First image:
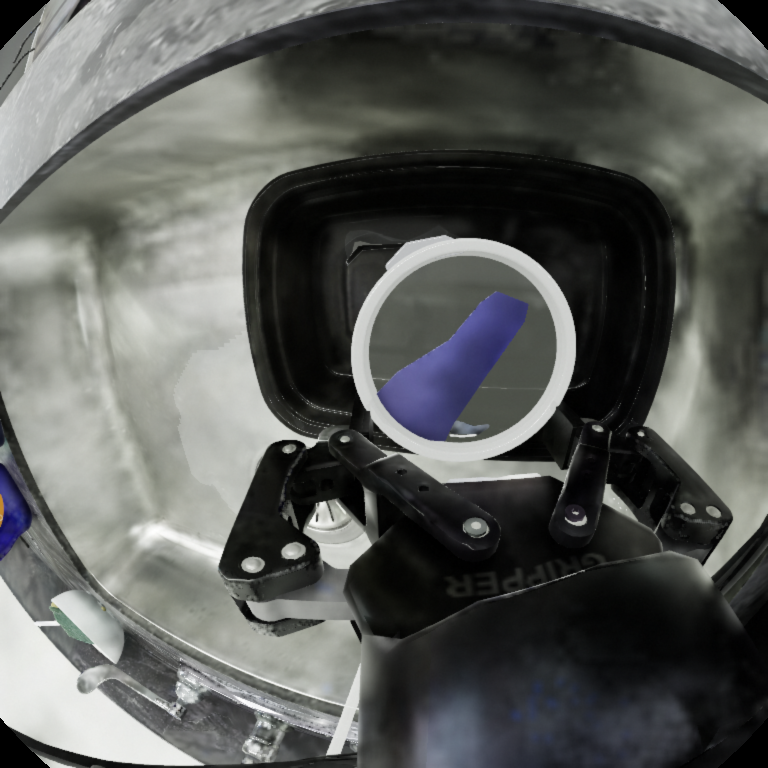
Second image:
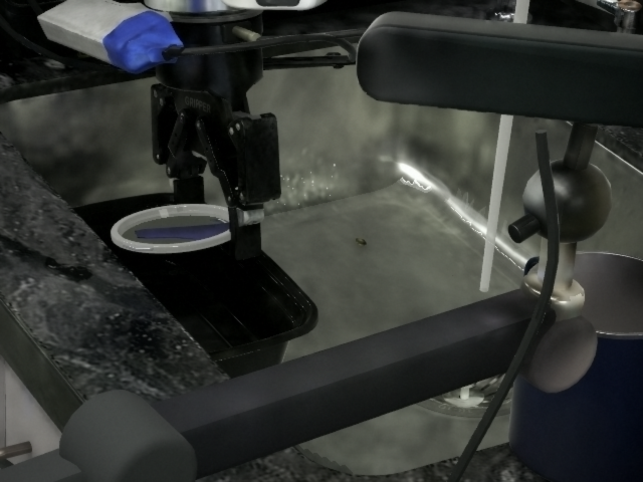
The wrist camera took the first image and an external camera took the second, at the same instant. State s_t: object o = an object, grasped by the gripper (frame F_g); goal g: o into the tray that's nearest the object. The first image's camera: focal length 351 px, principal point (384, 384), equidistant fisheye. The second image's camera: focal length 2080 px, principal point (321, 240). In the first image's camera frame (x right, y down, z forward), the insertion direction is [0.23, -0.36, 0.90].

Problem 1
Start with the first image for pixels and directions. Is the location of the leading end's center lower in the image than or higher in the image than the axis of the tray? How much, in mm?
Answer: lower, 13.5 mm
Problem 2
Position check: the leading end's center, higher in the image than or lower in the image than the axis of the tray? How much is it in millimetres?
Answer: lower, 13.5 mm
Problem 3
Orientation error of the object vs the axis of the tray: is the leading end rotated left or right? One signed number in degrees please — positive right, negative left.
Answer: -12
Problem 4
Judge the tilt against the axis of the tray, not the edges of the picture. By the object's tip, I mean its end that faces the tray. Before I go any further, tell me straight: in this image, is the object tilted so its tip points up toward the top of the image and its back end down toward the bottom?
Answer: No
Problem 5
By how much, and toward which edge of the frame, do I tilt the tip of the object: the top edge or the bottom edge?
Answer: 2° toward the top edge
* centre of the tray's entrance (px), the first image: (454, 315)
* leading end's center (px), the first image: (463, 358)
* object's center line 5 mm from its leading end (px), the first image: (465, 362)
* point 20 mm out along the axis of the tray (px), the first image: (452, 323)
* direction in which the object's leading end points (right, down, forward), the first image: [0.02, -0.34, 0.94]
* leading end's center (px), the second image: (180, 233)
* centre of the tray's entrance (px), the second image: (165, 270)
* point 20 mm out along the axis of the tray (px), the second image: (166, 245)
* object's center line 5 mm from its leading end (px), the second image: (180, 227)
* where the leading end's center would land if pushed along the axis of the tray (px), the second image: (179, 263)
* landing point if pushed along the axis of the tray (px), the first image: (464, 344)
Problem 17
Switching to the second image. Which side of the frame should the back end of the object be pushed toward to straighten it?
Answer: Right
